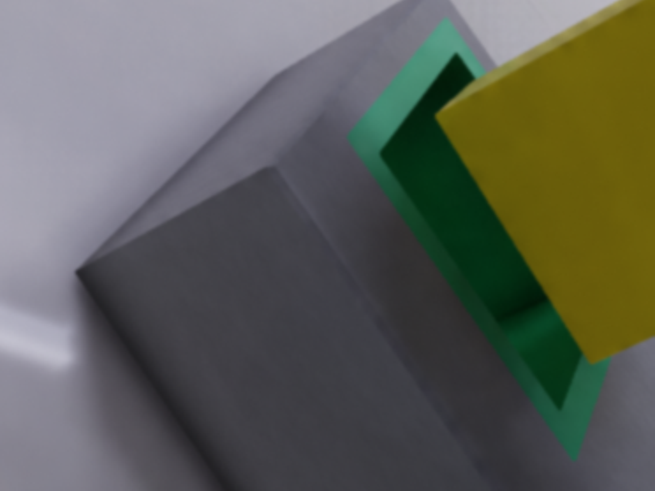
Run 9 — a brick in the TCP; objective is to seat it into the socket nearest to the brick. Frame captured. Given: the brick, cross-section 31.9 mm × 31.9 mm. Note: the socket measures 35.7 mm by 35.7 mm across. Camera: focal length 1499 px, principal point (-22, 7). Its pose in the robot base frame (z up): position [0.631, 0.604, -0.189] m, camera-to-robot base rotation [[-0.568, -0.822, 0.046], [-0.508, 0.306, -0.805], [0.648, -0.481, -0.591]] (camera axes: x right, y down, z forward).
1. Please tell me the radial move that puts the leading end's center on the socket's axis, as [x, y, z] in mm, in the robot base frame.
[-0.2, -1.9, 0.0]
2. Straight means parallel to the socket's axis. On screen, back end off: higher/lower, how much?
Higher, 2°
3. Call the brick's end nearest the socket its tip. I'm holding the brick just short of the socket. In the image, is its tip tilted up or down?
Down
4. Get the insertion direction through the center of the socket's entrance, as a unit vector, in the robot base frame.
[0.00, 0.00, -1.00]
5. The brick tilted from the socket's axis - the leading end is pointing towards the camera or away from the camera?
towards
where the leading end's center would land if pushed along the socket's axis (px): (499, 222)
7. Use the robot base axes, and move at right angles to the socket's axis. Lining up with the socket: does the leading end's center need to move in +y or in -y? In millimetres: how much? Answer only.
-y, 1.9 mm
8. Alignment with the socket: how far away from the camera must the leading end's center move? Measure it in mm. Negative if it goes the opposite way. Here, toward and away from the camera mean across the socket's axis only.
1.9
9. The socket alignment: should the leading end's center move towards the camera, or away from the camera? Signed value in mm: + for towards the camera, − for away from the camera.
-1.9
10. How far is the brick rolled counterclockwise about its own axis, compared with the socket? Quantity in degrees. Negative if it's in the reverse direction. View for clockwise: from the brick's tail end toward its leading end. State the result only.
-8
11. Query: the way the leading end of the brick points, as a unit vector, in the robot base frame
[0.03, 0.21, -0.98]
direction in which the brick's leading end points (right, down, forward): [-0.75, 0.51, 0.41]
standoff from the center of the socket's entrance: 3.7 mm
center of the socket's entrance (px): (504, 217)
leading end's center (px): (525, 210)
